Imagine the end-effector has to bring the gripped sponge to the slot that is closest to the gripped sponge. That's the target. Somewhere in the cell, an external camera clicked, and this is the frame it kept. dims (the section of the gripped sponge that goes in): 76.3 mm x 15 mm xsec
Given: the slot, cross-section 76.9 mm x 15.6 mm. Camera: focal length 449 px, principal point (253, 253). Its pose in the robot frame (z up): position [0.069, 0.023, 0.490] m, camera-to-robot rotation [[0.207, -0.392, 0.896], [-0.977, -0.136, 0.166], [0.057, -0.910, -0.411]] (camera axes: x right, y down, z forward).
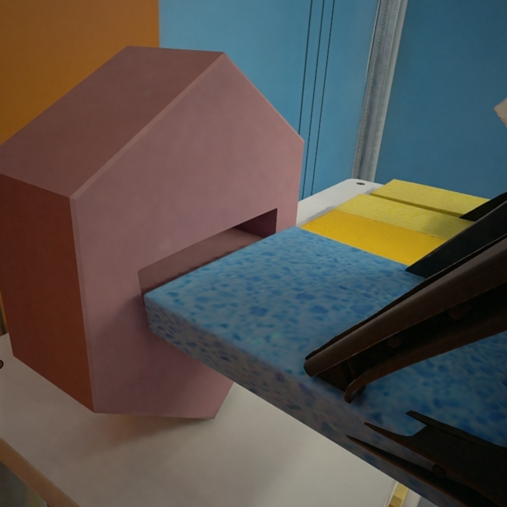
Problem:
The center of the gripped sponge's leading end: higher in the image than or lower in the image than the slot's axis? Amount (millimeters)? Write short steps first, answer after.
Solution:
Leading end at (228, 270), slot at (220, 252)
Gap along the axis ≈ 6.6 mm
Pushed straight in, it lands at (213, 265)
Its miss has a component of 14.3 px toward the bottom of the picture
Scale that way ≈ 2.79 px/mm
Offset = 14.3 / 2.79 = 5.1 mm
Final answer: lower, 5.1 mm
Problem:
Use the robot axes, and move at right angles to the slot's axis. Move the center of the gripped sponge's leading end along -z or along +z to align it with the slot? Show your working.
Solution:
Move toward the bottom of the picture ≈ -5.1 mm, along [-0.47, 0.20, -0.86]
Move to the far side ≈ 0.9 mm, along [0.79, -0.33, -0.51]
z: -5.1 × -0.86 + 0.9 × -0.51 = 3.9 mm
Final answer: +z
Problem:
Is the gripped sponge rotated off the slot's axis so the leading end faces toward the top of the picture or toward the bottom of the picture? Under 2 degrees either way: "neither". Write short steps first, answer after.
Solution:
Leading end at (228, 270)
50 mm back along its center line: (357, 328)
If it were straight, that would be at (362, 320)
The difference has a component of 8.6 px toward the bottom of the picture
At about 3.42 px/mm, that's 8.6 / 3.42 = 2.5 mm
Its back end leans asin(2.5 / 50) = 3° that way, so its leading end points toward the top of the picture
Final answer: up
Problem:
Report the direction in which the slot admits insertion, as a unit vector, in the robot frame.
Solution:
[0.39, 0.92, 0.00]
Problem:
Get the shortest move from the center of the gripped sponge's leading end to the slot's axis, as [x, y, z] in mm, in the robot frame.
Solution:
[3.2, -1.3, 3.9]
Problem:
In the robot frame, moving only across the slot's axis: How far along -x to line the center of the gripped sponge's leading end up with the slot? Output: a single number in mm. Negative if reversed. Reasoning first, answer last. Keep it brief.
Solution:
Move toward the bottom of the picture ≈ -5.1 mm, along [-0.47, 0.20, -0.86]
Move to the far side ≈ 0.9 mm, along [0.79, -0.33, -0.51]
x: -5.1 × -0.47 + 0.9 × 0.79 = 3.1 mm
Final answer: -3.1
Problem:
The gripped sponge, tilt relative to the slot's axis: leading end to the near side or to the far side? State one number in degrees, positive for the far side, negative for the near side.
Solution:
+2
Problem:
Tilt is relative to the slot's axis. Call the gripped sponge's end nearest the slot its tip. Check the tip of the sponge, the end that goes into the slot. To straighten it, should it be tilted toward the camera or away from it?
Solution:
Toward the camera
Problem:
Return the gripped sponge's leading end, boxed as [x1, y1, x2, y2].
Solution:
[143, 224, 290, 333]
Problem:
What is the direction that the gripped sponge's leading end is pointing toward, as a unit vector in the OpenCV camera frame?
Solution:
[-0.78, -0.32, 0.54]
